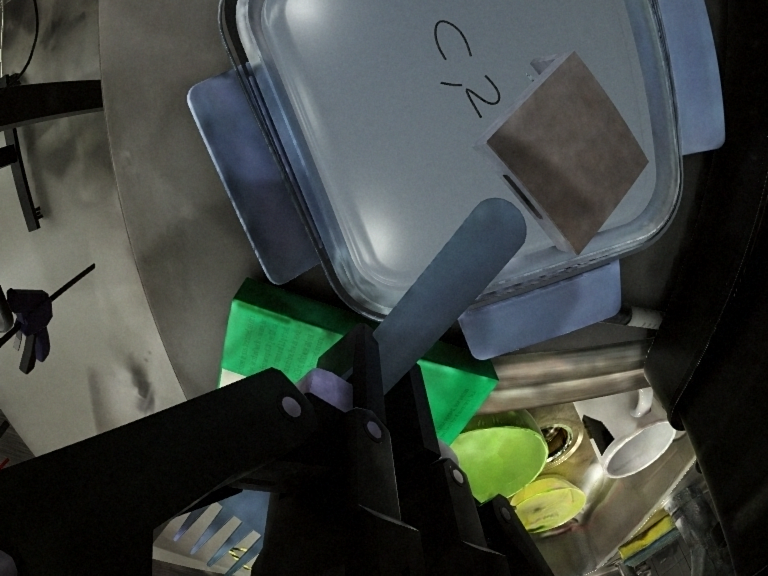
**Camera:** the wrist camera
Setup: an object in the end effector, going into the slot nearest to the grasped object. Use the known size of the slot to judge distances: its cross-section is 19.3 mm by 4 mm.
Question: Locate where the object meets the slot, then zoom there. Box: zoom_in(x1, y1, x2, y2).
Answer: zoom_in(330, 100, 610, 380)
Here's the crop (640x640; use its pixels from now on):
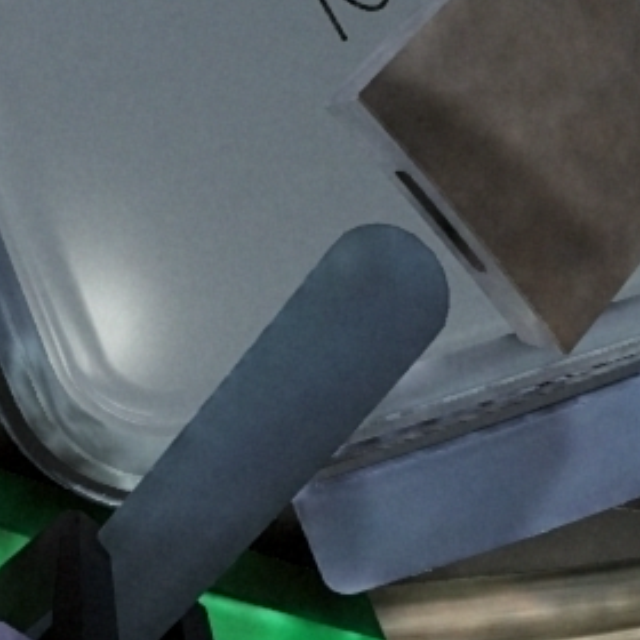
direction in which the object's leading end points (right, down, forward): [0.65, -0.76, -0.01]
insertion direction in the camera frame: [0.68, -0.73, -0.09]
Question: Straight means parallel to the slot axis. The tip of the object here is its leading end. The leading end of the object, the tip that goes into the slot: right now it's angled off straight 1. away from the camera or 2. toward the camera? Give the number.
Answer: 1
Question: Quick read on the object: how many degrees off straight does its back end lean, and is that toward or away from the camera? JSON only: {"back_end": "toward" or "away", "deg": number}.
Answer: {"back_end": "toward", "deg": 4}
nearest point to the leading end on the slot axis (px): [424, 244]
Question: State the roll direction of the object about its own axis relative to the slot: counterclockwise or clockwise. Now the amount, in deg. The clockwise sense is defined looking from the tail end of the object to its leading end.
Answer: 15 degrees counterclockwise
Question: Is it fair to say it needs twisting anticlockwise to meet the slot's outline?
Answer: No
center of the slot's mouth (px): [443, 222]
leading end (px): [422, 244]
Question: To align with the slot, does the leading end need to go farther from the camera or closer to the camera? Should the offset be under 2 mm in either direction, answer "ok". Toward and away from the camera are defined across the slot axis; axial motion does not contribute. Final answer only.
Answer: ok
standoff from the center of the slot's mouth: 4.2 mm
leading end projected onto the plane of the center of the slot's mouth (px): [441, 222]
